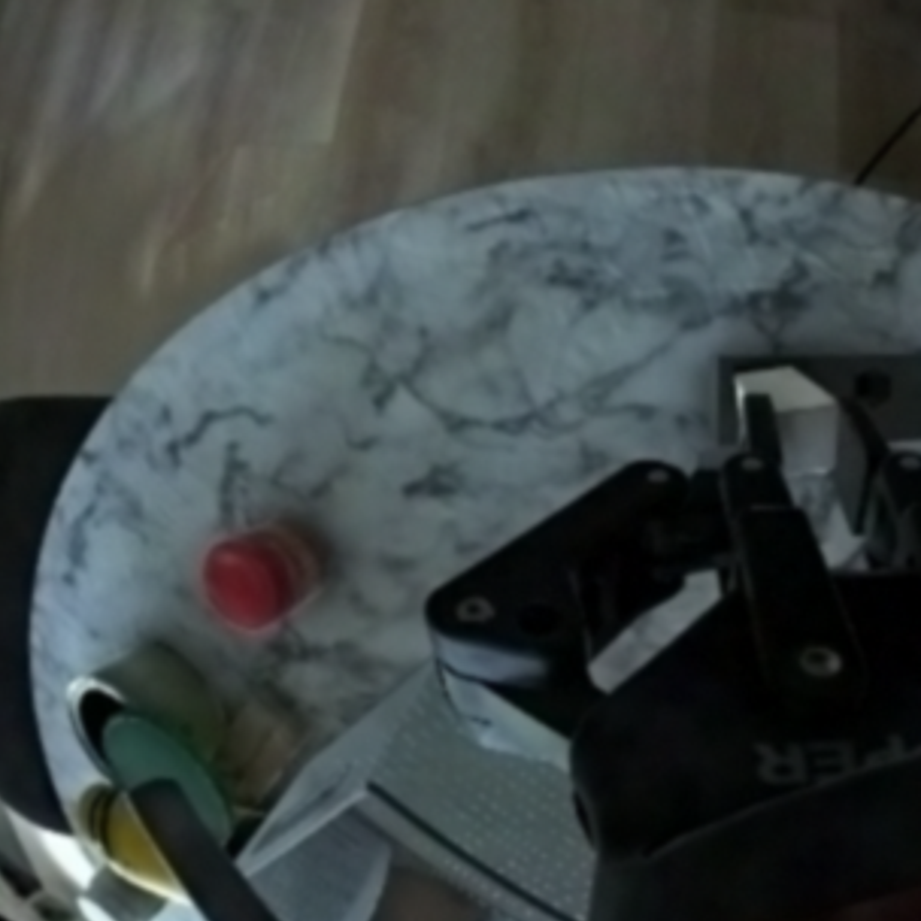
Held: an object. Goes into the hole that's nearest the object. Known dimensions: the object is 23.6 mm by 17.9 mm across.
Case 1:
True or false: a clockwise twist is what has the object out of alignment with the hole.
False
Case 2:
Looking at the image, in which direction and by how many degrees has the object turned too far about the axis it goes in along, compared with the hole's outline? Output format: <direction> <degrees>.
counterclockwise 7.4
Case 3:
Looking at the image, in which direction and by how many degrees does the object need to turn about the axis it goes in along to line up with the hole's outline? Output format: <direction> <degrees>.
clockwise 7.4
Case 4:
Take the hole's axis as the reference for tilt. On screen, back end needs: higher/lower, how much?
Higher, 4.5°
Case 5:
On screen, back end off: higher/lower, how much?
Lower, 4.5°
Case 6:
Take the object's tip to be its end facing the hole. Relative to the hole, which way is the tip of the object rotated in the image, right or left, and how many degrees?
Right, 5.9 degrees
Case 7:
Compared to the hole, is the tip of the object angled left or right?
Right.
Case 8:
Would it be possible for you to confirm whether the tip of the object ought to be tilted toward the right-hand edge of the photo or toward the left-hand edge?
It ought to be tilted toward the left-hand edge.
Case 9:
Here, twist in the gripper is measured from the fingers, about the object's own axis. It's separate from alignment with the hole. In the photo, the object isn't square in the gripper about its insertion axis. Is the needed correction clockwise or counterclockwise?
Clockwise
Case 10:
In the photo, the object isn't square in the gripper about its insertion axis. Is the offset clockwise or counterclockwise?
Counterclockwise
